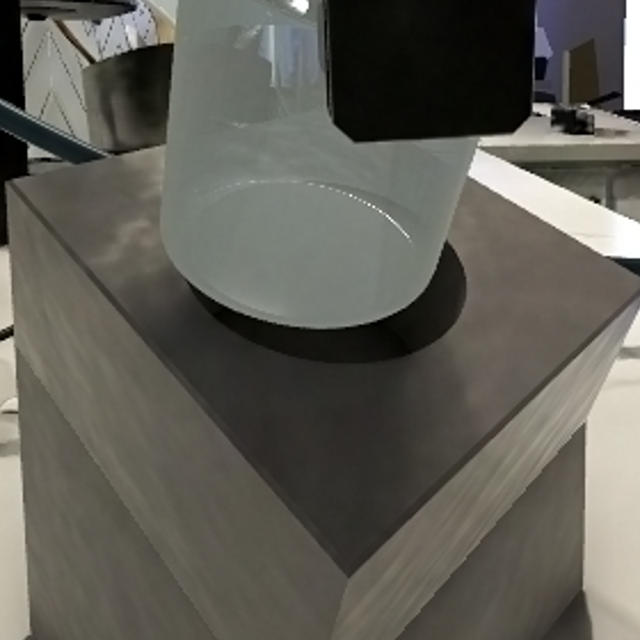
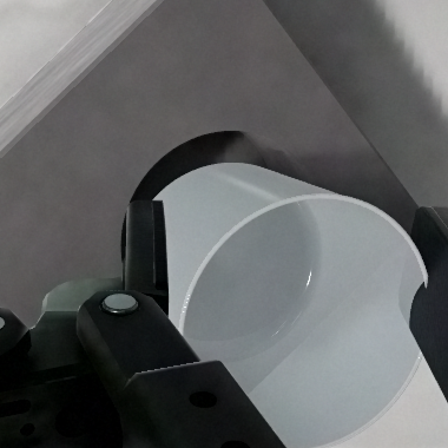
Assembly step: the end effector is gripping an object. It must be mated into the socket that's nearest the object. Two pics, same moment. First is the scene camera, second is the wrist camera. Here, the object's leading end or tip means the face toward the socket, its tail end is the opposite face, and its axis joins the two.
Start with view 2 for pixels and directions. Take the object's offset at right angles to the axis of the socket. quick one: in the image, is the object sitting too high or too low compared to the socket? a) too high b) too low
b
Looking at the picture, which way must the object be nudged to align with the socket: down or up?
Up
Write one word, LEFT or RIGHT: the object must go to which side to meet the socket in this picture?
RIGHT
